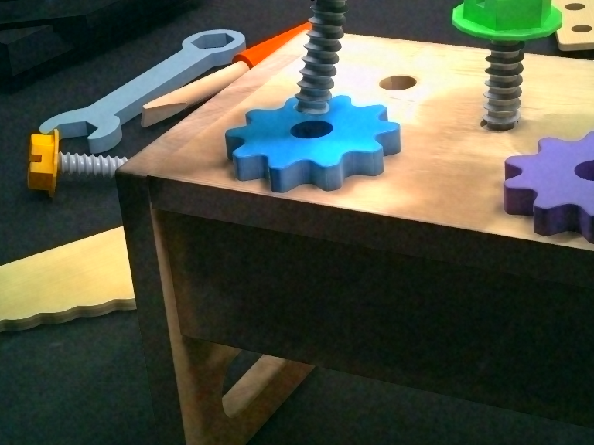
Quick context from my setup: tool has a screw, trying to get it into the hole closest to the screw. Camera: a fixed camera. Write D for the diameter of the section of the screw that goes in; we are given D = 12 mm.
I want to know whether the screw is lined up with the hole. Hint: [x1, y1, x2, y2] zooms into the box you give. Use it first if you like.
[180, 0, 410, 230]
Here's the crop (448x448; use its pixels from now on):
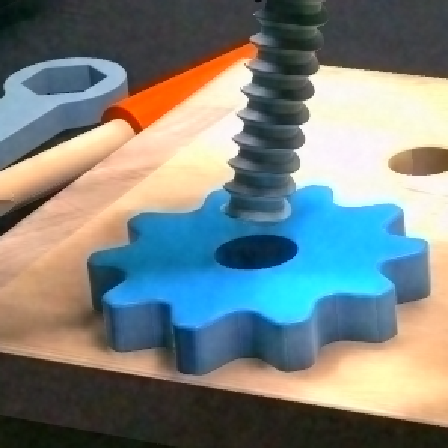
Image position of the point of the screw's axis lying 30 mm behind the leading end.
(287, 36)
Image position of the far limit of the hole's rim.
(254, 234)
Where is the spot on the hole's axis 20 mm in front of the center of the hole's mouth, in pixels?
(244, 134)
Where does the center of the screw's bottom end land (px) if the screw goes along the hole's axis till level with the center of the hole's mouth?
(256, 251)
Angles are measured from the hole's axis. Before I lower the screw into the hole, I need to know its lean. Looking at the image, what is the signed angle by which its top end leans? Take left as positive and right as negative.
-15°
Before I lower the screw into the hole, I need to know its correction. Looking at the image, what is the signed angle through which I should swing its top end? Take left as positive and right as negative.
15°
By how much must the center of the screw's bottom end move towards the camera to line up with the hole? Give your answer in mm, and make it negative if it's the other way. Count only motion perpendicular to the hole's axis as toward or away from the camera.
0.0
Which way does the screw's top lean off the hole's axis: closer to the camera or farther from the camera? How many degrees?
Farther, 4°
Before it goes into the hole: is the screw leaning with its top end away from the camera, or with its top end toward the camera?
away
